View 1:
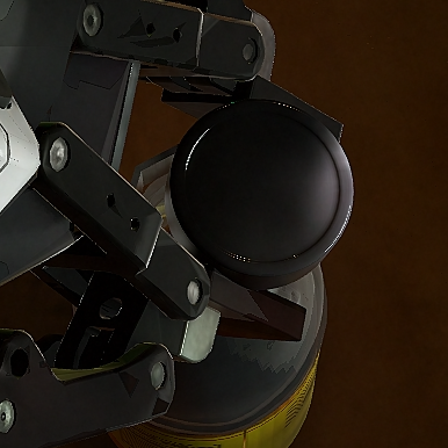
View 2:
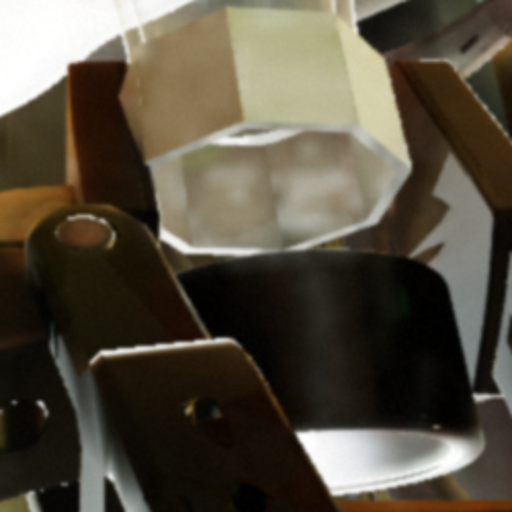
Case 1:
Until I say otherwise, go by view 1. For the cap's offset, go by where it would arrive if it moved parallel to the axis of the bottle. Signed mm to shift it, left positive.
11.8 mm
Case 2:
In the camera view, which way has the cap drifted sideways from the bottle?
To the right
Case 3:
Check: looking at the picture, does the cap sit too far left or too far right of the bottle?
Too far right
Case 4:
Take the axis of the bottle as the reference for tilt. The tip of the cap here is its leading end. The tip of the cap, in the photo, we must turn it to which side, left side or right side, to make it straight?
right
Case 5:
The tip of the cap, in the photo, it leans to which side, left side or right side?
left
